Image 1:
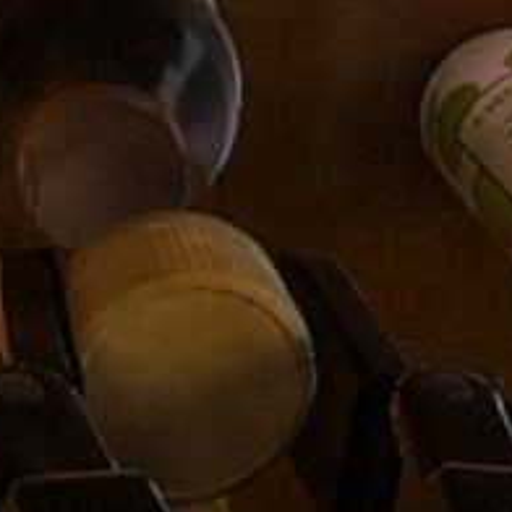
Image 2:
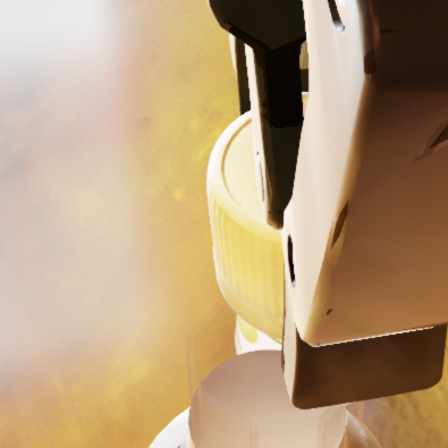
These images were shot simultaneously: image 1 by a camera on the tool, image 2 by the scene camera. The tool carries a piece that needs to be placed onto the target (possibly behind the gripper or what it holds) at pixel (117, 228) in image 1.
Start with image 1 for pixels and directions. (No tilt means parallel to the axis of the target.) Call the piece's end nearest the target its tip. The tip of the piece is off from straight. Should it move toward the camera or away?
toward
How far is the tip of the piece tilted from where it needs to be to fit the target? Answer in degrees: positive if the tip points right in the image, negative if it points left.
-3°
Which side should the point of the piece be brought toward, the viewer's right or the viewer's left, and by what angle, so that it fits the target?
The viewer's right, 3°
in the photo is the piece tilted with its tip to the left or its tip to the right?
left
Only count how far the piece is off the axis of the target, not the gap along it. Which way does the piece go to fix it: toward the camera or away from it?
Toward the camera, 10.4 mm.
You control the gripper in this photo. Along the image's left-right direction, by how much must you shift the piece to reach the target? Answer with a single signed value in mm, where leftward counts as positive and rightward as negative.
+3.7 mm
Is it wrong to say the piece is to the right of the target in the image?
No
